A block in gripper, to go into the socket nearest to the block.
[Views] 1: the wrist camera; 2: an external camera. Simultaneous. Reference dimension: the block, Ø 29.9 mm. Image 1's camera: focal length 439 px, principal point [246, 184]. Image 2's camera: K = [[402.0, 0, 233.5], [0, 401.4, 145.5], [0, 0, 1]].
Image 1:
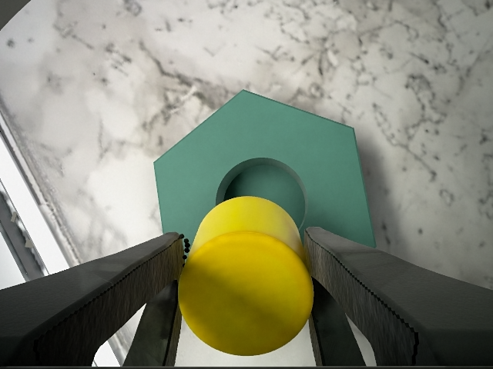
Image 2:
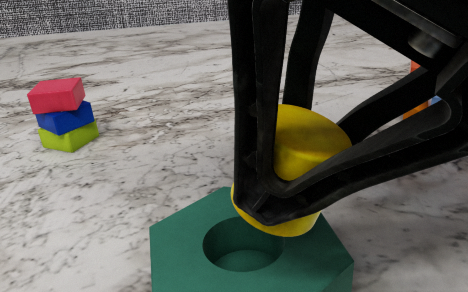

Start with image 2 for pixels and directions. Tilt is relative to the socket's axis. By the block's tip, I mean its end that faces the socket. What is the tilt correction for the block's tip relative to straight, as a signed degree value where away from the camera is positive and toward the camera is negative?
-6°
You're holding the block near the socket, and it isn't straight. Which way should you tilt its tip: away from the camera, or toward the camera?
toward
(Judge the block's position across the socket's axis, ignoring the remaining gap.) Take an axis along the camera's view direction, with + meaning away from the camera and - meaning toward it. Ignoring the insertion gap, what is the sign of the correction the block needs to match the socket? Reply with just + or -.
+
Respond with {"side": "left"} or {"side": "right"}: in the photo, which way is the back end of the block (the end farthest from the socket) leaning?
{"side": "right"}
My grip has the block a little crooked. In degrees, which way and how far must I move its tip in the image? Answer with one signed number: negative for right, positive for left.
-19°
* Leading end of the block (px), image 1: [248, 245]
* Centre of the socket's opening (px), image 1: [261, 203]
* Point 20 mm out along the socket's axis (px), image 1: [257, 199]
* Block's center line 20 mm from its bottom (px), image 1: [246, 276]
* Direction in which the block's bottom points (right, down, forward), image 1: [0.02, -0.24, 0.97]
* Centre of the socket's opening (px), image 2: [243, 241]
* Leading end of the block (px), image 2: [272, 204]
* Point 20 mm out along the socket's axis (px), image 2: [240, 198]
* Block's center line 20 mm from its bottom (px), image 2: [292, 157]
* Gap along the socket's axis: 22.7 mm
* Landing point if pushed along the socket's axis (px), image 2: [273, 255]
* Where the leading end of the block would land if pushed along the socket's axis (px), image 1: [253, 243]
